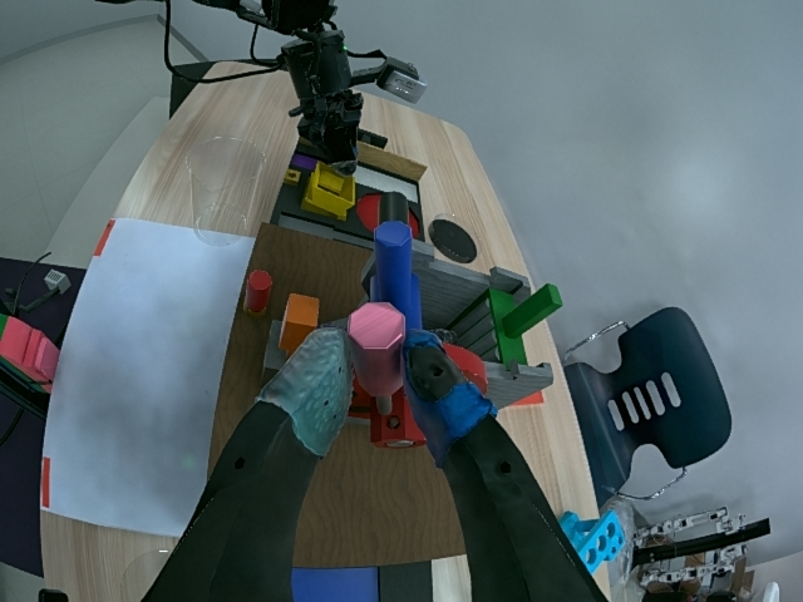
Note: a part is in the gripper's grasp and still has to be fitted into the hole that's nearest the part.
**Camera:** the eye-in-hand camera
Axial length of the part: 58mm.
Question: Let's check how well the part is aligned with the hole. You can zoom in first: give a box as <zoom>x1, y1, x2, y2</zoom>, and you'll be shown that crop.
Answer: <zoom>320, 350, 450, 480</zoom>
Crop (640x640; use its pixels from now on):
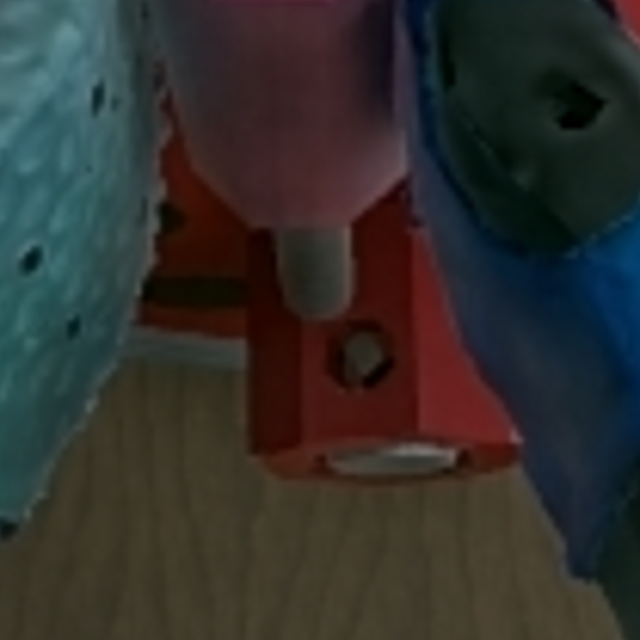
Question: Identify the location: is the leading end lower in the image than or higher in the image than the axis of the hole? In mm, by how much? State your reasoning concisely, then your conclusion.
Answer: Leading end at (318, 296), hole at (358, 354)
Gap along the axis ≈ 12.2 mm
Pushed straight in, it lands at (356, 336)
Its miss has a component of 18.6 px toward the top of the picture
Scale that way ≈ 12.13 px/mm
Offset = 18.6 / 12.13 = 1.5 mm
So: Higher, 1.5 mm
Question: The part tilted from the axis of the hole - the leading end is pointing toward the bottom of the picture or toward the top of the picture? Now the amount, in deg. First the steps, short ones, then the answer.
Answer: Leading end at (318, 296)
30 mm back along its center line: (301, 134)
If it were straight, that would be at (189, 157)
The difference has a component of 20.7 px toward the top of the picture
At about 16.44 px/mm, that's 20.7 / 16.44 = 1.3 mm
Its back end leans asin(1.3 / 30) = 2° that way, so its leading end points toward the bottom of the picture
So: Down, 2°
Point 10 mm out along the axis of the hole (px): (328, 323)
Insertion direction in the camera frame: [0.20, 0.54, 0.82]
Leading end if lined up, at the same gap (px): (321, 316)
